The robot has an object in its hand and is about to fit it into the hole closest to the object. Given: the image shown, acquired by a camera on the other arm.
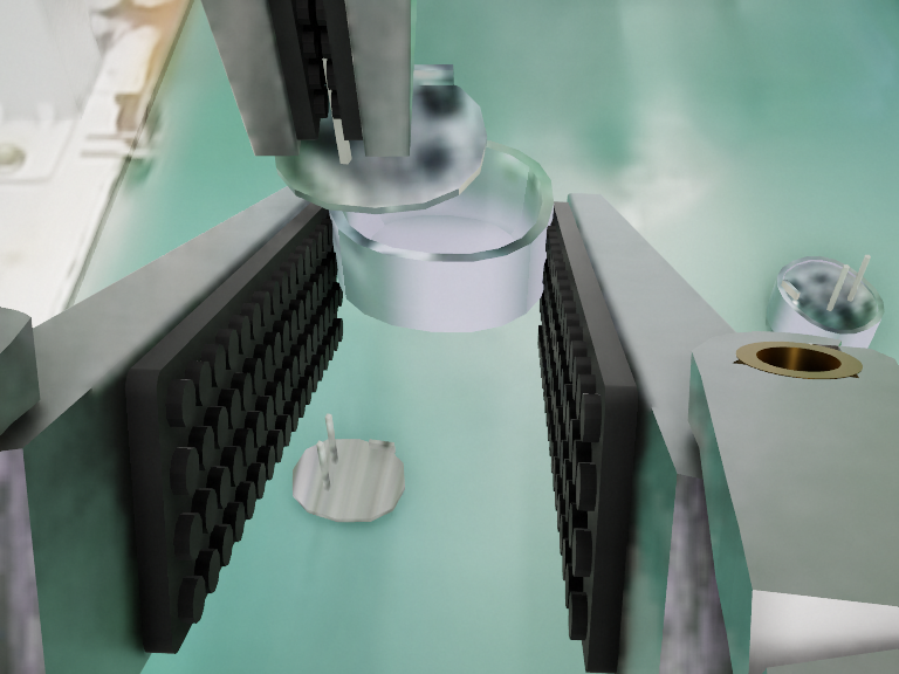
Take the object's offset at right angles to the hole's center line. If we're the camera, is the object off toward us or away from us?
toward us

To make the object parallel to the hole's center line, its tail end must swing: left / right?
Right

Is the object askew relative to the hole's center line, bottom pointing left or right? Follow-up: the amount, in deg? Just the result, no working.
1.7° right

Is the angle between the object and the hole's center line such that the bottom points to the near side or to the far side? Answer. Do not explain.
Far side

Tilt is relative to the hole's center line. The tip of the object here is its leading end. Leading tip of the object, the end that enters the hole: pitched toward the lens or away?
Away
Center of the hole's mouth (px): [440, 196]
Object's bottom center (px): [380, 143]
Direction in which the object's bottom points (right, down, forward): [0.02, 0.51, 0.86]
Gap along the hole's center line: 9.1 mm
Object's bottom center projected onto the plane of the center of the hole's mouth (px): [384, 203]
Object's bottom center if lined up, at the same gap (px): [440, 135]
